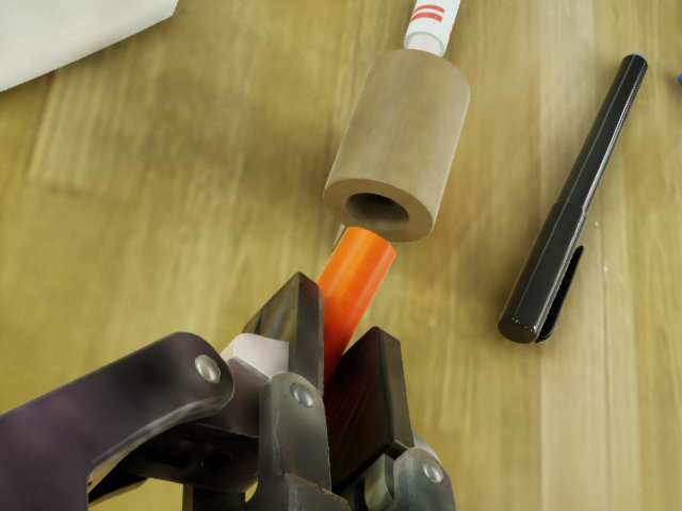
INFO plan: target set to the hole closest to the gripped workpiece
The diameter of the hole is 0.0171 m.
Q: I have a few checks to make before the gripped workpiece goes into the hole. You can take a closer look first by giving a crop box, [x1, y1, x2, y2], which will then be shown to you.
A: [230, 130, 470, 370]
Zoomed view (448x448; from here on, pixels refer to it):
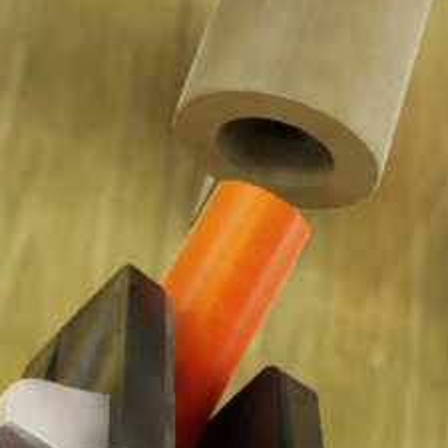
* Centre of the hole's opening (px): x=275, y=153
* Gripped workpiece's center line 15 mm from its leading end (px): x=211, y=302
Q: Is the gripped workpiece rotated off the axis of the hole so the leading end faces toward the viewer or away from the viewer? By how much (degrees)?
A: 7° toward
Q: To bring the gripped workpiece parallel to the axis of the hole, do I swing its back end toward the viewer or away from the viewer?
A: Toward
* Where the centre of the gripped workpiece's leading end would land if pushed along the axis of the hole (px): x=281, y=154
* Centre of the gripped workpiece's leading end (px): x=263, y=208
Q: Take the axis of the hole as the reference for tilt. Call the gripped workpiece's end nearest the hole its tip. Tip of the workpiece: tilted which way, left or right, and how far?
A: 10° to the right
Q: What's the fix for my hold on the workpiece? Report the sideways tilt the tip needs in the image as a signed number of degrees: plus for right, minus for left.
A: -10°
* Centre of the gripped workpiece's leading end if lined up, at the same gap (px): x=257, y=207
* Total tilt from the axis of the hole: 13°
